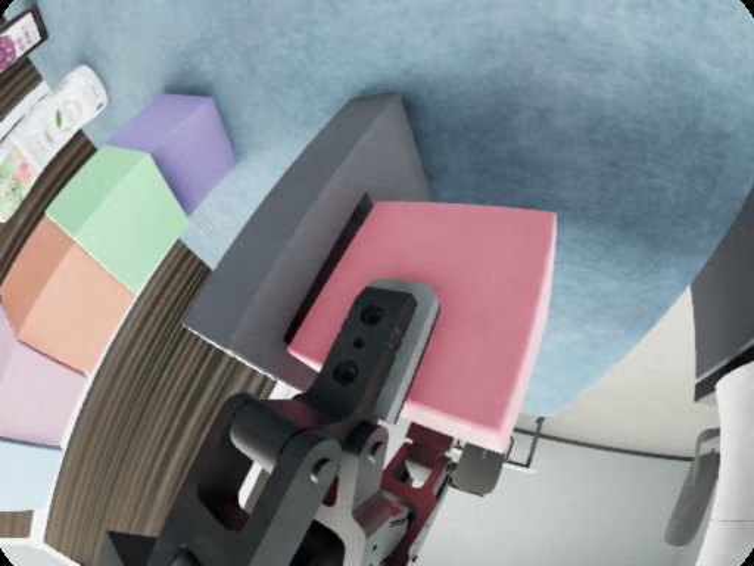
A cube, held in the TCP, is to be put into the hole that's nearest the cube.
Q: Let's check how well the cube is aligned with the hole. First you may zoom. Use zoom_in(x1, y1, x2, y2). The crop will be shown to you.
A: zoom_in(120, 70, 540, 490)
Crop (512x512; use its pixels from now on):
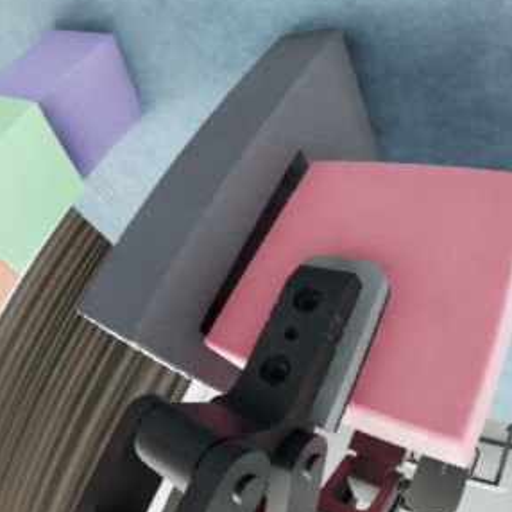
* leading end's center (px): (306, 297)
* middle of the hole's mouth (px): (296, 285)
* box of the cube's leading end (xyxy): [201, 159, 367, 407]
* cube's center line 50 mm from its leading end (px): (438, 333)
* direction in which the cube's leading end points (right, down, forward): [-0.82, -0.18, 0.54]
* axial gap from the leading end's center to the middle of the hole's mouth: 5 mm
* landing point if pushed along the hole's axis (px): (294, 294)
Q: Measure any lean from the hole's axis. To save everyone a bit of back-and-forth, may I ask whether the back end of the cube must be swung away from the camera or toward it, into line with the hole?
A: Away
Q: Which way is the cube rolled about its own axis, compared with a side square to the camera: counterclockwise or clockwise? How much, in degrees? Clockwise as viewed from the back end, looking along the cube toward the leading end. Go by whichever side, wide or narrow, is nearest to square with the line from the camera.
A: clockwise, 21°
